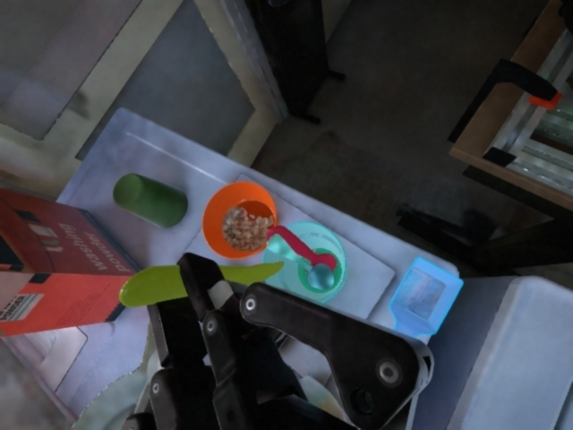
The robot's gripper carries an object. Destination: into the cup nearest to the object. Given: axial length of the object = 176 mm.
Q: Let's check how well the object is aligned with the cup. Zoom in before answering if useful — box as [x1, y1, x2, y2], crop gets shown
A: [160, 170, 370, 380]
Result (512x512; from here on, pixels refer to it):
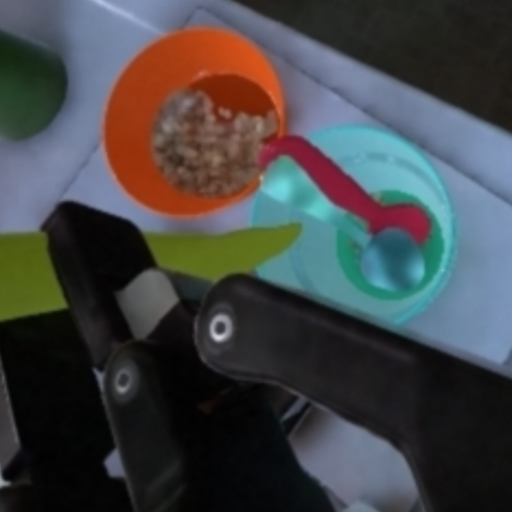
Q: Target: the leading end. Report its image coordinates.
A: (295, 239)
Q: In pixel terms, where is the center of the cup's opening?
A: (348, 226)
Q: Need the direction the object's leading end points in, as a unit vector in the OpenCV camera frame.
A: [0.33, 0.15, 0.93]
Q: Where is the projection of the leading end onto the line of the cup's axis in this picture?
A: (344, 225)
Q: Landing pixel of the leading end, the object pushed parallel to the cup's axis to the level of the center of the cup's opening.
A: (299, 240)
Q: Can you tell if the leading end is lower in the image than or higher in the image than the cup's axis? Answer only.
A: lower
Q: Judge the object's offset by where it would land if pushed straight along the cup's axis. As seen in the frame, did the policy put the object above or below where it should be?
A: Below
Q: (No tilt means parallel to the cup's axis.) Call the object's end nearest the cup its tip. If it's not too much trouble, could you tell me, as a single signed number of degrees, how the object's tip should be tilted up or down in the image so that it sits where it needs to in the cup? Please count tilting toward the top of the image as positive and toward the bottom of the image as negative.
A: -5°
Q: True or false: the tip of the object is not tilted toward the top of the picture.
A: False
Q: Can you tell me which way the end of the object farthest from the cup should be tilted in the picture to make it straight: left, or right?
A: Right
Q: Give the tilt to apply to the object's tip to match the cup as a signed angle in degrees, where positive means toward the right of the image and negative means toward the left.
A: -5°
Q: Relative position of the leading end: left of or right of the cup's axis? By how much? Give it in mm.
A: left, 20.7 mm
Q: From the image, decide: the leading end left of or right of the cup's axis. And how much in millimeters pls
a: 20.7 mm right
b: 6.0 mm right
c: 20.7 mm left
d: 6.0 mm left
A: c
